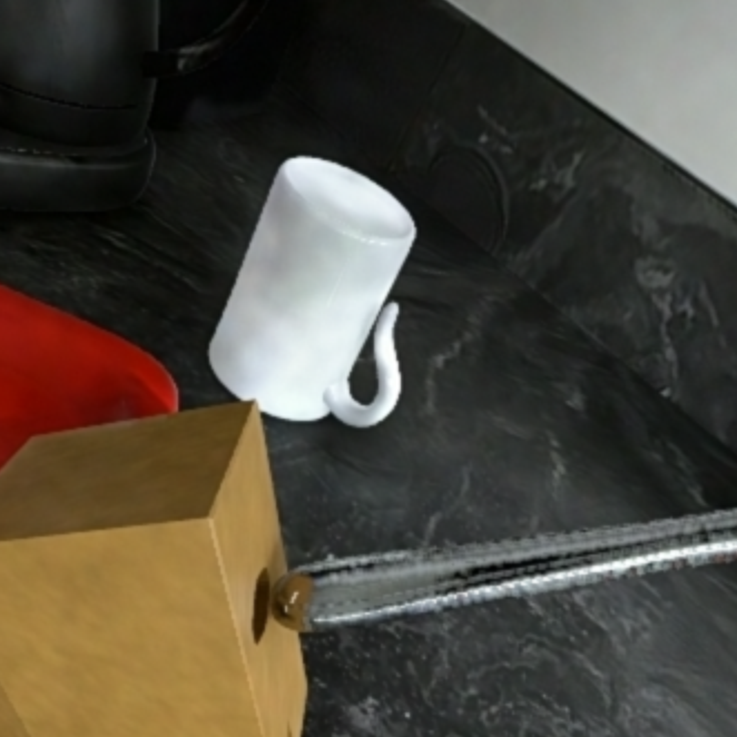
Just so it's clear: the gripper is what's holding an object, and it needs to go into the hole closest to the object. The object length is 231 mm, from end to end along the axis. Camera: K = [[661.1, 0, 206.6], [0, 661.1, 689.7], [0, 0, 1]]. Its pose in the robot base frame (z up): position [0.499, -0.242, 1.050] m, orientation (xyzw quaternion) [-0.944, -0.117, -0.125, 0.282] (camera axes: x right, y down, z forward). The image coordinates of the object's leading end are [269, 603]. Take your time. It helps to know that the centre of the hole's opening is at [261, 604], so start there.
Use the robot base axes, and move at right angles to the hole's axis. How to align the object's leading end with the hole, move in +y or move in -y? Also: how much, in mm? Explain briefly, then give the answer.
Move down in the image ≈ 0.1 mm, along [0.38, -0.73, -0.58]
Move away from the camera ≈ -6.7 mm, along [0.40, 0.69, -0.61]
y: 0.1 × -0.73 + -6.7 × 0.69 = -4.7 mm
So: 4.7 mm -y
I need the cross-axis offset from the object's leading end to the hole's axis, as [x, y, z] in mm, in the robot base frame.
[-2.6, -4.7, 4.0]
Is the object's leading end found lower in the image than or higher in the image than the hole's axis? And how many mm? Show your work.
Leading end at [269, 603], hole at [261, 604]
Gap along the axis ≈ 0.4 mm
Pushed straight in, it lands at [267, 603]
Its miss has a component of 0.4 px up in the image
Scale that way ≈ 4.55 px/mm
Offset = 0.4 / 4.55 = 0.1 mm
So: 0.1 mm higher
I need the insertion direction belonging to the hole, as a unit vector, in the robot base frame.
[-0.84, 0.00, -0.55]
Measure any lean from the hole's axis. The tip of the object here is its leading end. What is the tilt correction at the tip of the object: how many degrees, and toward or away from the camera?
5° away from the camera
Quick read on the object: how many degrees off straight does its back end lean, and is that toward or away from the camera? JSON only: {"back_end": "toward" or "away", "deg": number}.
{"back_end": "away", "deg": 5}
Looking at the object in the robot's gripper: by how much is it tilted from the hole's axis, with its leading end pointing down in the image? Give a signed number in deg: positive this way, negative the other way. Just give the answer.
5
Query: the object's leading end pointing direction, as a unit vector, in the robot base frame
[-0.84, -0.12, -0.54]
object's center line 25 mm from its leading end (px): [382, 586]
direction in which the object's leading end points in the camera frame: [-0.97, 0.12, 0.23]
